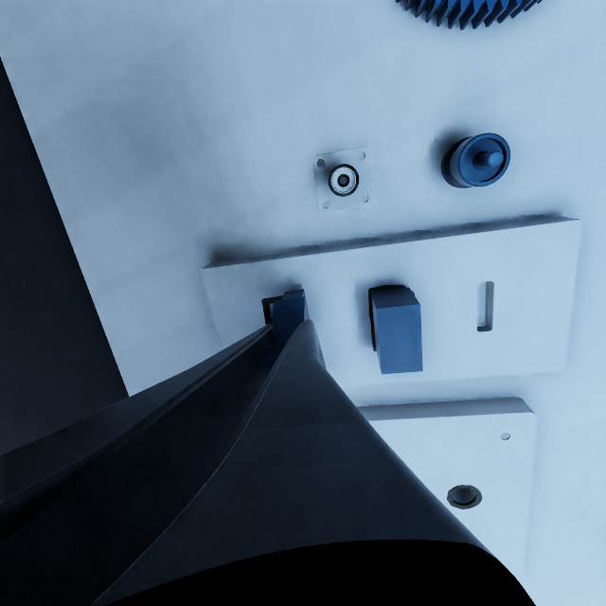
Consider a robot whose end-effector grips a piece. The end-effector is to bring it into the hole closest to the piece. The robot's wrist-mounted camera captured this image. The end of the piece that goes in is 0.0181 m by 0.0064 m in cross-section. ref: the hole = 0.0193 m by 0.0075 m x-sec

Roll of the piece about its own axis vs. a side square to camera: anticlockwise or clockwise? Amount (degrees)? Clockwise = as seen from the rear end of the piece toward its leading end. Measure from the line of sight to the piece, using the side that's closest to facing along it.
anticlockwise, 22°
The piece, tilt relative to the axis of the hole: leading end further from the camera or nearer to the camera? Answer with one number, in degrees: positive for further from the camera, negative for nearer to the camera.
-4
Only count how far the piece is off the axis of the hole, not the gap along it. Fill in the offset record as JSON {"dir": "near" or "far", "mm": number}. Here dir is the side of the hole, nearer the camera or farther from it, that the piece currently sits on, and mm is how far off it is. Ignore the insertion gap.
{"dir": "near", "mm": 8.0}
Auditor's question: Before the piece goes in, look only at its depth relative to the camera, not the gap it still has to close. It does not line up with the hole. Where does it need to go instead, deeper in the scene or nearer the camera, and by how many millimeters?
Deeper in the scene, 8.0 mm
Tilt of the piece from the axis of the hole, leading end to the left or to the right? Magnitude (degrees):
left, 2°
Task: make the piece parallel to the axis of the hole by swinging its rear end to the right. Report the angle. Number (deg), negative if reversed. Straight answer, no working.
-2
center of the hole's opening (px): x=283, y=328
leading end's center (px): x=299, y=315
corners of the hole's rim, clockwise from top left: x=268, y=303, x=289, y=301, x=298, y=351, x=277, y=353
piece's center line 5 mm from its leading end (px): x=297, y=322
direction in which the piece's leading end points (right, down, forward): [0.09, -0.41, 0.91]
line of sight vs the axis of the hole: 26°
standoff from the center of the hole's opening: 3.4 mm
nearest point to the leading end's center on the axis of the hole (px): x=282, y=332
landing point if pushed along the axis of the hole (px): x=300, y=311
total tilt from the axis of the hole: 4°
